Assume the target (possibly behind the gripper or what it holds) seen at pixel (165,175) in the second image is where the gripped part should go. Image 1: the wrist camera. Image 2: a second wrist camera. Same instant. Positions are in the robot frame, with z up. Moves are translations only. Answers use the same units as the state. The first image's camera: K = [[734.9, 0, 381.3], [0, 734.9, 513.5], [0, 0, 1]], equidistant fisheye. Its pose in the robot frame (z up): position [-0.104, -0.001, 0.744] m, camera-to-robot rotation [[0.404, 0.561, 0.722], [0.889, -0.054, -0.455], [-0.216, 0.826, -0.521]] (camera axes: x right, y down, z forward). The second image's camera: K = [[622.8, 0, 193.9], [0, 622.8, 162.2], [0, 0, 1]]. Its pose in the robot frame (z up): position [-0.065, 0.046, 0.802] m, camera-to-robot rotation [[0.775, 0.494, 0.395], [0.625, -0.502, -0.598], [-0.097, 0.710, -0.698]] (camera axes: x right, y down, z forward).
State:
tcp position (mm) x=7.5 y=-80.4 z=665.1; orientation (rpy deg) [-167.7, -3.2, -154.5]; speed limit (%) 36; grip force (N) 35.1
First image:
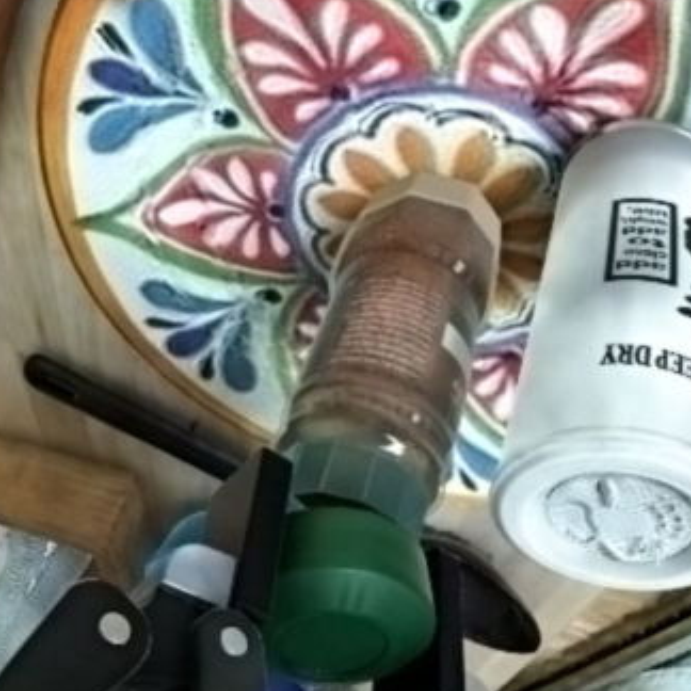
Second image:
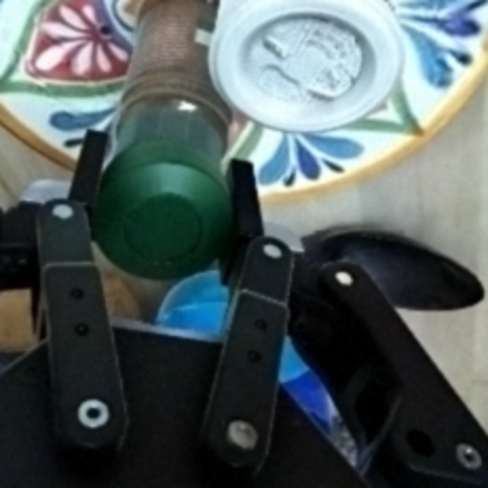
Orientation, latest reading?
[-167.7, -3.2, -154.5]
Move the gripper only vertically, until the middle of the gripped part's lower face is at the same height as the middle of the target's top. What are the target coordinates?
x=7.5 y=-80.4 z=656.0
